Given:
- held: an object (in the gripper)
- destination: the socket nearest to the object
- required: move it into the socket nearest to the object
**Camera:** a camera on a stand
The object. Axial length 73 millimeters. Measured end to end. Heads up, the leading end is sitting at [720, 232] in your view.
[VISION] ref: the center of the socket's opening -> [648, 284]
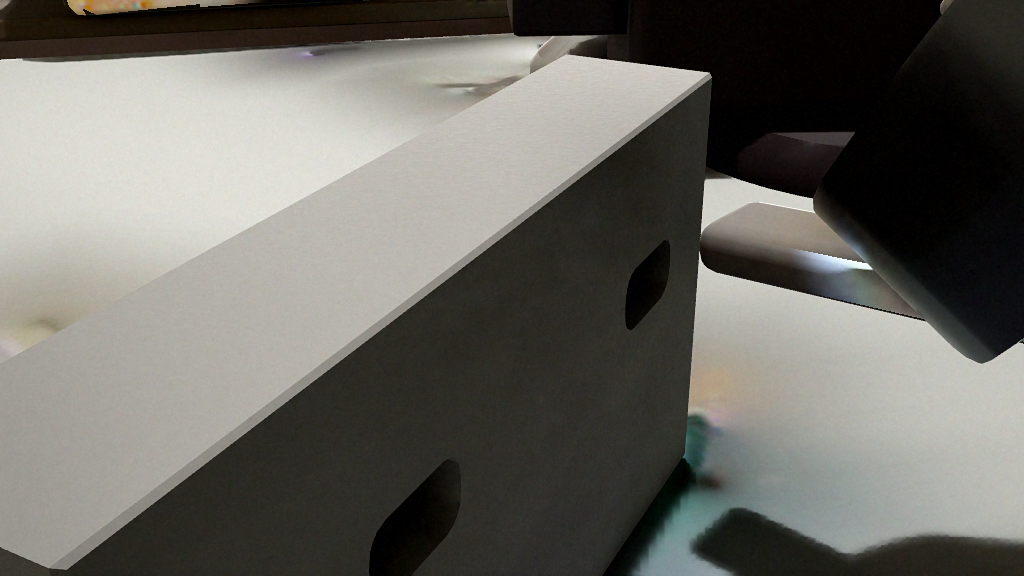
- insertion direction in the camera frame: [-0.88, -0.20, 0.42]
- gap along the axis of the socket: 7.1 mm
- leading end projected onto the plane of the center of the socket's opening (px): [675, 224]
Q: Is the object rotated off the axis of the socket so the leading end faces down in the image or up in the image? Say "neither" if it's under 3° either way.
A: neither
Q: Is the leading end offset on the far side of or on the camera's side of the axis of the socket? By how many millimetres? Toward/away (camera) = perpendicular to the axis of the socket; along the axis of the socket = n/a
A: far side, 6.6 mm
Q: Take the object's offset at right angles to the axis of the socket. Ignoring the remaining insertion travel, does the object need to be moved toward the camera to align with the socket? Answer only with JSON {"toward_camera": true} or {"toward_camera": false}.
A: {"toward_camera": true}
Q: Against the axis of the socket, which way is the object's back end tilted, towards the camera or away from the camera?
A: towards
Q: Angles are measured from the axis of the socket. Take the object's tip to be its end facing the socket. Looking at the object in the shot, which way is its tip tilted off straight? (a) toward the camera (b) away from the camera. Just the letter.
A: b
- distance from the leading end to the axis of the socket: 11.6 mm
